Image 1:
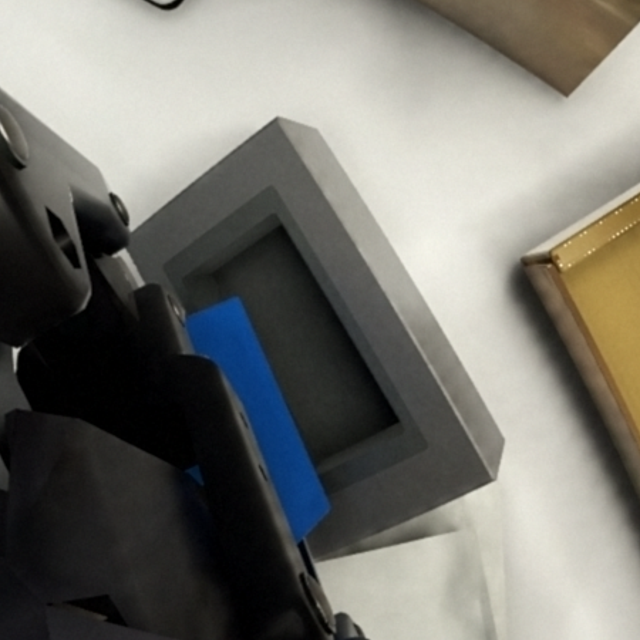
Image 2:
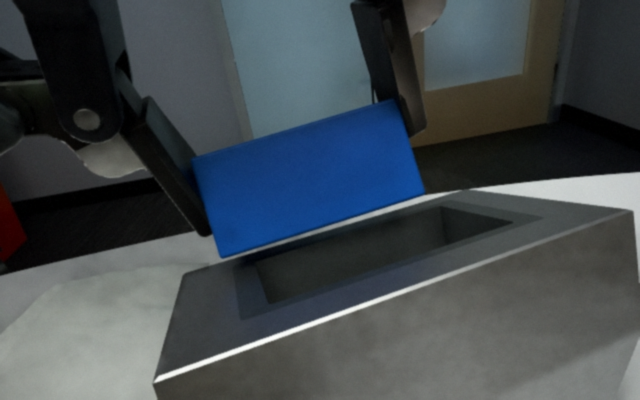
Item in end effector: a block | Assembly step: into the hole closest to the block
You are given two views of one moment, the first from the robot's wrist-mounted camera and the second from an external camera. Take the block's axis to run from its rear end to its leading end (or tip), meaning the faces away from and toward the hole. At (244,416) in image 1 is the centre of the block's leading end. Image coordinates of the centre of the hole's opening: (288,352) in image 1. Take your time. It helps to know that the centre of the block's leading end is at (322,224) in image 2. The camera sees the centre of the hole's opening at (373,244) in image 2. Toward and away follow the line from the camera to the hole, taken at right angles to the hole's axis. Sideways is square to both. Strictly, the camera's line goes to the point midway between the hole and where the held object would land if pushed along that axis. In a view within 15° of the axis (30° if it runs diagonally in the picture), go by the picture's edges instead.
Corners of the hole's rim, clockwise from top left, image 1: (180,279), (274,211), (406,431), (299,483)
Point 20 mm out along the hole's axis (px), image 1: (254,370)
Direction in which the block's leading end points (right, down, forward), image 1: [0.53, -0.23, 0.81]
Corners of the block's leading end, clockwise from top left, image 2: (220,260), (237,248), (399,197), (427,194)
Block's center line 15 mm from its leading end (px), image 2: (307,178)
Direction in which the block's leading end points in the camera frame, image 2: [0.30, 0.95, 0.00]
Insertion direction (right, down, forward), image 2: [0.22, 0.96, 0.17]
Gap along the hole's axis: 5 mm
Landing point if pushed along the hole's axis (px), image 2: (325,239)
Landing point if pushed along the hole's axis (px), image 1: (252,411)
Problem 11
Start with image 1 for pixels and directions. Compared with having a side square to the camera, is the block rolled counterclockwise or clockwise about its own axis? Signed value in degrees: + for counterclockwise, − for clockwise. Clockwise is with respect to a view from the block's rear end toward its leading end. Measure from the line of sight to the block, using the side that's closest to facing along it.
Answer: -15
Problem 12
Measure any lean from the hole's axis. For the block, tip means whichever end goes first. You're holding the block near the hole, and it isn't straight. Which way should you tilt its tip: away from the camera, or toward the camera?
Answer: away
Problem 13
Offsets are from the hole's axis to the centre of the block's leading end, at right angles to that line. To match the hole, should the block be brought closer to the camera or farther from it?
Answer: Closer
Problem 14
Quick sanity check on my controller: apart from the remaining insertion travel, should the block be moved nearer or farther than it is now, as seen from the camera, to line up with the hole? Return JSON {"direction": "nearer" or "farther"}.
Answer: {"direction": "nearer"}
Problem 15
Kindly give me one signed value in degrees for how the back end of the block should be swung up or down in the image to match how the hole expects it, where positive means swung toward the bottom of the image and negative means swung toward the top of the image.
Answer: -2°
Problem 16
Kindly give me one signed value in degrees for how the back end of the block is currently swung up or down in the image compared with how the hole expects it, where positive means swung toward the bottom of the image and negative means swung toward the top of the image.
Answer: +2°
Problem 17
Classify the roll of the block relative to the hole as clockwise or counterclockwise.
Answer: Clockwise
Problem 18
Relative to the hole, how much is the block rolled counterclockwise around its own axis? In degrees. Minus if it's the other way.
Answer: -10
